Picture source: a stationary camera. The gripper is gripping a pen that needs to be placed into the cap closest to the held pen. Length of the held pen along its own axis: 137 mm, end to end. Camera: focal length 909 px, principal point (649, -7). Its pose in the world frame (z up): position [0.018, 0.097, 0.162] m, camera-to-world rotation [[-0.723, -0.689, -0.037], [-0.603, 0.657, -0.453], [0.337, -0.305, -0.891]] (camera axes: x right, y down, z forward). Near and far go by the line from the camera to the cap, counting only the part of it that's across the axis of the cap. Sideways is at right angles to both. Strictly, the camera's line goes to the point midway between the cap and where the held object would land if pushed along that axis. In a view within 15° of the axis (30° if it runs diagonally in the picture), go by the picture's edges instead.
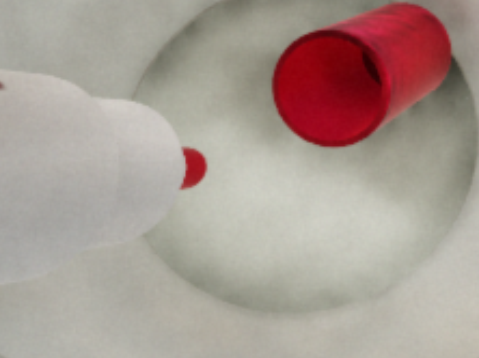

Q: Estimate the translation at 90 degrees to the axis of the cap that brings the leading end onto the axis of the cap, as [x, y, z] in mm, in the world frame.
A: [-0.2, -2.1, 1.4]
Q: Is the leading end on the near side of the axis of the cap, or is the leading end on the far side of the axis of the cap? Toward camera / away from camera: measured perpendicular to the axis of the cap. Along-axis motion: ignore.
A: far side
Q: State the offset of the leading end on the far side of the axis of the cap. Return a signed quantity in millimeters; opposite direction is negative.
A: +2.5
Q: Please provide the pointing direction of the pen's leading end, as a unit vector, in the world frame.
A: [-0.17, -0.35, -0.92]
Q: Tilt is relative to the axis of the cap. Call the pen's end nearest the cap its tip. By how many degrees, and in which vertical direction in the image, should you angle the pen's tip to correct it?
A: 13° up
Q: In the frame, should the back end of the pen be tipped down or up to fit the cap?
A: down
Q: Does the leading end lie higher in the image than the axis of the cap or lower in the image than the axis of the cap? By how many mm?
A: 0.6 mm lower
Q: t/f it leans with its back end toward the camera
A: true
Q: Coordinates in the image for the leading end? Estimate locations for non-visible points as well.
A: (192, 167)
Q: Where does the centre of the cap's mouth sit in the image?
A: (330, 89)
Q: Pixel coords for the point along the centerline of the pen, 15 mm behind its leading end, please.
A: (98, 171)
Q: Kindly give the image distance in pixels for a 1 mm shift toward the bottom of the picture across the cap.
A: 7.7
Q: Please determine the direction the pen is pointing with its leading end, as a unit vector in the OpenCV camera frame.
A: [0.02, 0.17, 0.99]
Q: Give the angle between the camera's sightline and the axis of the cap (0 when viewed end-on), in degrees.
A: 25
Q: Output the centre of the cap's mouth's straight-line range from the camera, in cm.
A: 12.5 cm
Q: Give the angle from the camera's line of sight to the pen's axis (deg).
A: 27
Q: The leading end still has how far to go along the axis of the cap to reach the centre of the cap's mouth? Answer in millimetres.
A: 29.4 mm
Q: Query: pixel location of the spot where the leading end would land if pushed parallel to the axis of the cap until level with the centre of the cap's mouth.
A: (316, 101)
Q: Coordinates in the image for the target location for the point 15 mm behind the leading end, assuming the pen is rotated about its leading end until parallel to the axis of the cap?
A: (92, 221)
